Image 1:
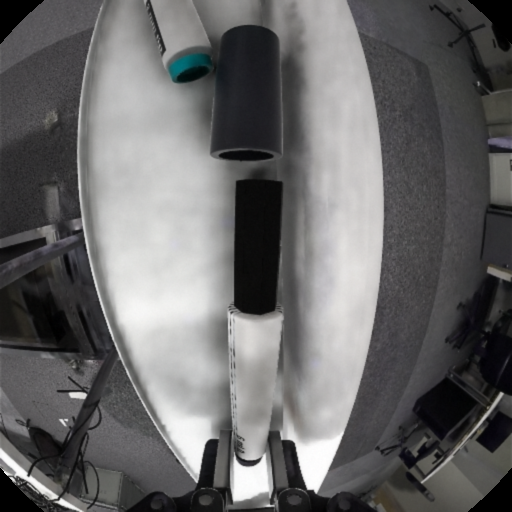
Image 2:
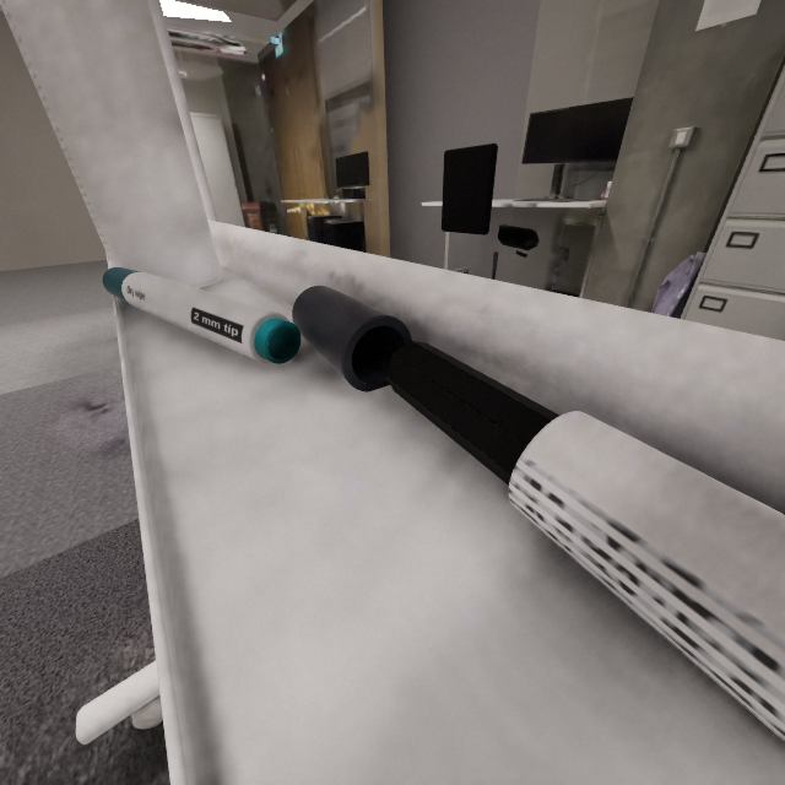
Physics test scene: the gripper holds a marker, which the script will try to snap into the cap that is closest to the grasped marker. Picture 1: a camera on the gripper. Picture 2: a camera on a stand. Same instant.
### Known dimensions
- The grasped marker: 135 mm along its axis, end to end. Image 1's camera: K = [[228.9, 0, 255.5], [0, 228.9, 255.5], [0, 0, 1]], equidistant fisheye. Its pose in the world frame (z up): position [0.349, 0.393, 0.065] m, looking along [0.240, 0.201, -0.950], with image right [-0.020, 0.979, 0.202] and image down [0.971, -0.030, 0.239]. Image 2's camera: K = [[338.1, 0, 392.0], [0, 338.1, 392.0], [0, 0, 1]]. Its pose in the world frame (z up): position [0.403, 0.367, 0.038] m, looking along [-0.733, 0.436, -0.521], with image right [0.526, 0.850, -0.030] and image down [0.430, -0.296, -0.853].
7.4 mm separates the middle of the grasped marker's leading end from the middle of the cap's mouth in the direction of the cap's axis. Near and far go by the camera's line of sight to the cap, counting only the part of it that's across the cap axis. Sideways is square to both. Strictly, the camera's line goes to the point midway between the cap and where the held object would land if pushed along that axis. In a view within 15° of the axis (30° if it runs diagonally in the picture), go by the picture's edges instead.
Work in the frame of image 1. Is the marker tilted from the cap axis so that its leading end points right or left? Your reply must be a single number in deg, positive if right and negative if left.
+1

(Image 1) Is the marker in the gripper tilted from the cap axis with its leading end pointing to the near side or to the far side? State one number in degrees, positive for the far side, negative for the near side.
0

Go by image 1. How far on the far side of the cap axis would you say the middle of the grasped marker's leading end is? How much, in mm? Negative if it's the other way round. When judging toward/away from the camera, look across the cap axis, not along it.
+2

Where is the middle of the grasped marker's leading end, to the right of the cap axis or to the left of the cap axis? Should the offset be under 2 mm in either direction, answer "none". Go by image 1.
right
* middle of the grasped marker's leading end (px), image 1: (260, 181)
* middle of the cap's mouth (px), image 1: (246, 154)
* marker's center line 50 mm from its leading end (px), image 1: (254, 337)
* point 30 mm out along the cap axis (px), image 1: (244, 260)
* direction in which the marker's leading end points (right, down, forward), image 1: [0.03, -0.97, -0.23]
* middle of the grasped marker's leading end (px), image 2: (410, 367)
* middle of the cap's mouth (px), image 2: (378, 355)
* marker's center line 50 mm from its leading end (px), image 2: (625, 513)
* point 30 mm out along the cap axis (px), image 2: (461, 413)
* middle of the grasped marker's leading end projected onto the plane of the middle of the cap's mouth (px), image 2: (394, 356)
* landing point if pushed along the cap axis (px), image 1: (260, 156)

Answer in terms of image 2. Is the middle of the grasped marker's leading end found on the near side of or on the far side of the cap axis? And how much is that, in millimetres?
far side, 4 mm

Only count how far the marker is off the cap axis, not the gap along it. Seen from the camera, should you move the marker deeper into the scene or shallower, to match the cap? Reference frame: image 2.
Shallower
